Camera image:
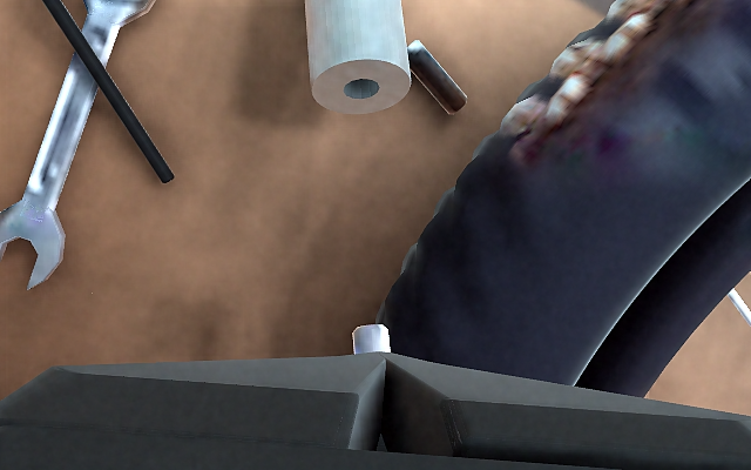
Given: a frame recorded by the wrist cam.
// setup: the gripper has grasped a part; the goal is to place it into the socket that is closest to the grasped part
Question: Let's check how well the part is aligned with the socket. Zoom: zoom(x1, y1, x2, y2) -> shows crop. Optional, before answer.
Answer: zoom(140, 0, 570, 430)
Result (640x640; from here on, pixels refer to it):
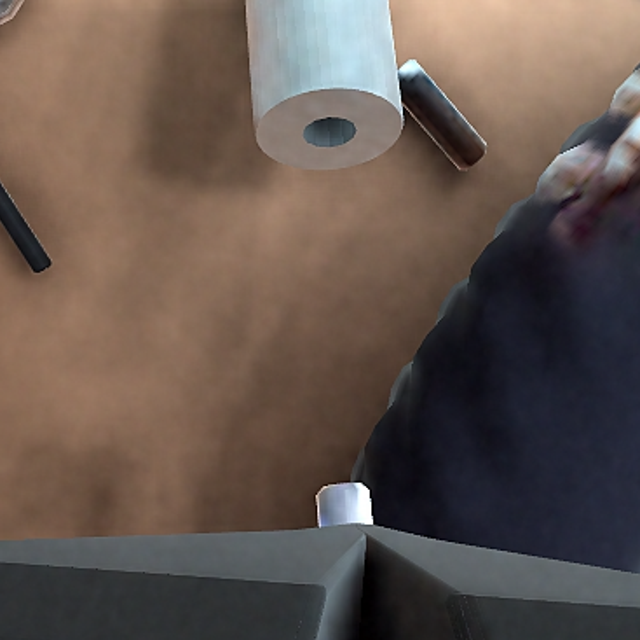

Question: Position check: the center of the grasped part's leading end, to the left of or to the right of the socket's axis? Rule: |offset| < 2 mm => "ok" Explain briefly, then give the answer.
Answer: Leading end at (342, 485), socket at (329, 132)
Gap along the axis ≈ 61.8 mm
Pushed straight in, it lands at (307, 105)
Its miss has a component of 19.4 px left
Scale that way ≈ 5.91 px/mm
Offset = 19.4 / 5.91 = 3.3 mm
Answer: Left

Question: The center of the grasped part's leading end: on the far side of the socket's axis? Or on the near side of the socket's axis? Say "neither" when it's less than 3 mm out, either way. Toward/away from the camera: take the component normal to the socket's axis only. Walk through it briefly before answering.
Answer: Leading end at (342, 485), socket at (329, 132)
Gap along the axis ≈ 61.8 mm
Pushed straight in, it lands at (307, 105)
Its miss has a component of 29.1 px to the near side
Scale that way ≈ 3.35 px/mm
Offset = 29.1 / 3.35 = 8.7 mm
Answer: Near side
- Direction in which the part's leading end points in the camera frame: [-0.10, -0.96, 0.28]
